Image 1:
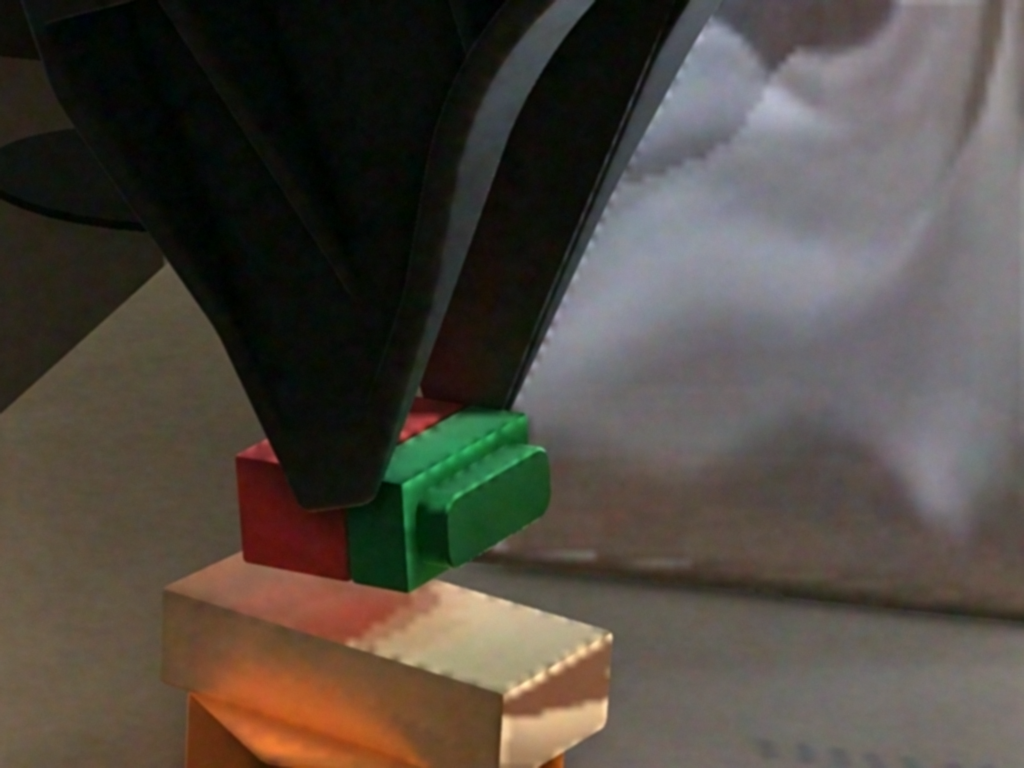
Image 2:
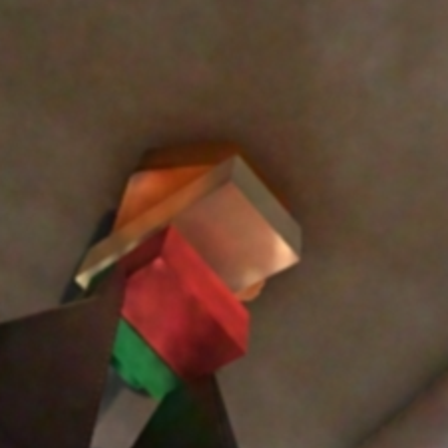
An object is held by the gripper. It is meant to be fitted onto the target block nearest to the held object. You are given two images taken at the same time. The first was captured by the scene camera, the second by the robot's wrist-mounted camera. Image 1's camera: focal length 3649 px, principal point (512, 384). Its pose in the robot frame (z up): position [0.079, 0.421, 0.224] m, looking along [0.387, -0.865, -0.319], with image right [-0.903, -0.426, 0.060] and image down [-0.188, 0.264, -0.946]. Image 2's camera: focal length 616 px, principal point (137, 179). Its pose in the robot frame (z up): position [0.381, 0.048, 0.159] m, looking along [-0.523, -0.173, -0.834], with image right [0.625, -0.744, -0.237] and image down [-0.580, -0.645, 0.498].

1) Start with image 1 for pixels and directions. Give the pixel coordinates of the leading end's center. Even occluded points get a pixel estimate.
(389, 541)

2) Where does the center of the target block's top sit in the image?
(386, 607)

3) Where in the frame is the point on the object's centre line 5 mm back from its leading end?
(387, 507)

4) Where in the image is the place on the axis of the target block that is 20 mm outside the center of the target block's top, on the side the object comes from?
(393, 473)

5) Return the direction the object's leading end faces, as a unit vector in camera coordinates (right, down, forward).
[0.05, 0.95, 0.32]

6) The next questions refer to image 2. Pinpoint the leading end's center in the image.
(169, 294)

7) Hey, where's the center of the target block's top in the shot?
(179, 270)

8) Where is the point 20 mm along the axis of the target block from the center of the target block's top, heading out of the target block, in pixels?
(164, 322)

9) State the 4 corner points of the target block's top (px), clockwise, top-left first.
(71, 279), (230, 179), (302, 261), (138, 344)

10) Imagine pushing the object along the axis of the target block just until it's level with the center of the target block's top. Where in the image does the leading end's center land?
(176, 269)

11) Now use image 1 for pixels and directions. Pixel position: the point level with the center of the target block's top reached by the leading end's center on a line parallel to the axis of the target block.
(385, 610)

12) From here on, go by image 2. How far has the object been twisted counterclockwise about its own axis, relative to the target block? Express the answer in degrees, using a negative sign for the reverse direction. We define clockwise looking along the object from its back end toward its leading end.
0

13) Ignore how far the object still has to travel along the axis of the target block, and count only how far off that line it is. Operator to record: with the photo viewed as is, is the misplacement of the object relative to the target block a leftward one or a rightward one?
Leftward

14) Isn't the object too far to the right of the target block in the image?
No

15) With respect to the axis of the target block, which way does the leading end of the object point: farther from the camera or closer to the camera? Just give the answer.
farther

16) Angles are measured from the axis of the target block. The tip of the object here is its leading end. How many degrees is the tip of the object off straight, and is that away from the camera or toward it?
6°, away from the camera
